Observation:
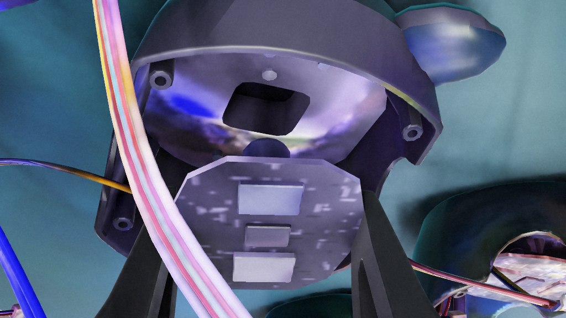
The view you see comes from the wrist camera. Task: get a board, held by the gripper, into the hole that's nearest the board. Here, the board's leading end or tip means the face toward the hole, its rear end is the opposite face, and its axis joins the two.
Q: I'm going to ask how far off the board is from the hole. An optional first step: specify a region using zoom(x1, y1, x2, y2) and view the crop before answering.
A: zoom(130, 0, 420, 290)
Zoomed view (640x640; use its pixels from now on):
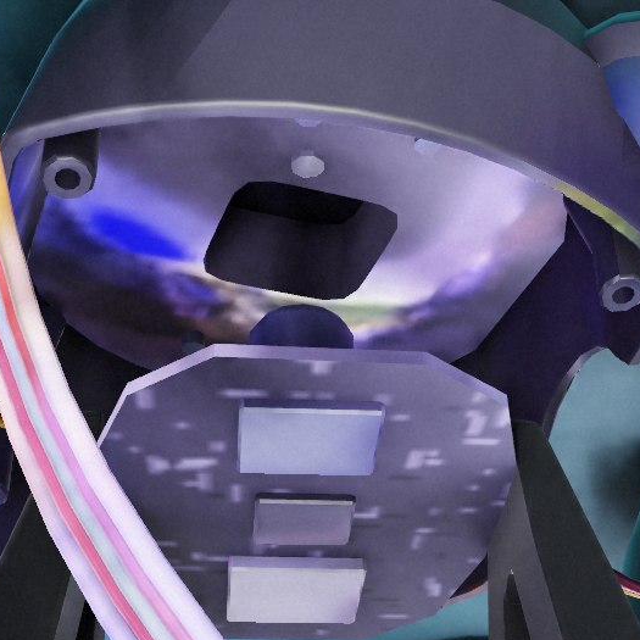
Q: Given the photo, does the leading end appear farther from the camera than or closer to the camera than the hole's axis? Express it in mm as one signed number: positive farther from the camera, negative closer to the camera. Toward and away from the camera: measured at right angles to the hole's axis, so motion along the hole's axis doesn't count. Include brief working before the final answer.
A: Leading end at (300, 329), hole at (298, 243)
Gap along the axis ≈ 16.0 mm
Pushed straight in, it lands at (300, 219)
Its miss has a component of 24.7 px closer to the camera
Scale that way ≈ 5.05 px/mm
Offset = 24.7 / 5.05 = 4.9 mm
Final answer: -4.9
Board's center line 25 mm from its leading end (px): (301, 527)
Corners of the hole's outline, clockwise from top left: (241, 173), (410, 210), (348, 305), (194, 275)
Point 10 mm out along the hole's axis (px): (299, 310)
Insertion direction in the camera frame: [-0.02, -0.84, 0.55]
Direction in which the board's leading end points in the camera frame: [-0.02, -0.84, 0.55]
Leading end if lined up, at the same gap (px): (299, 352)
